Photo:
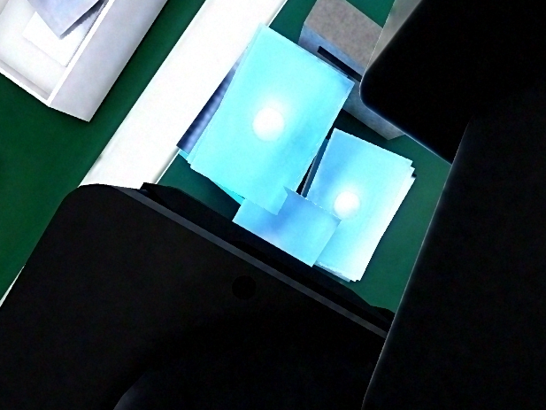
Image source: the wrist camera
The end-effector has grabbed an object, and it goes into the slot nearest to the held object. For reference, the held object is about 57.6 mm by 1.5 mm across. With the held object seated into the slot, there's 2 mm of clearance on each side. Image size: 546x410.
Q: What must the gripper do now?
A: Shift the object 5.7 mm to the left and 1.7 mm nearer to the camera. Then slide it straight in.
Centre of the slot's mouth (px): (362, 80)
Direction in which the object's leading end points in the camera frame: [0.50, -0.86, -0.12]
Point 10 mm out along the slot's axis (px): (352, 96)
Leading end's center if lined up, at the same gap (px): (293, 190)
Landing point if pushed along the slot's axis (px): (370, 87)
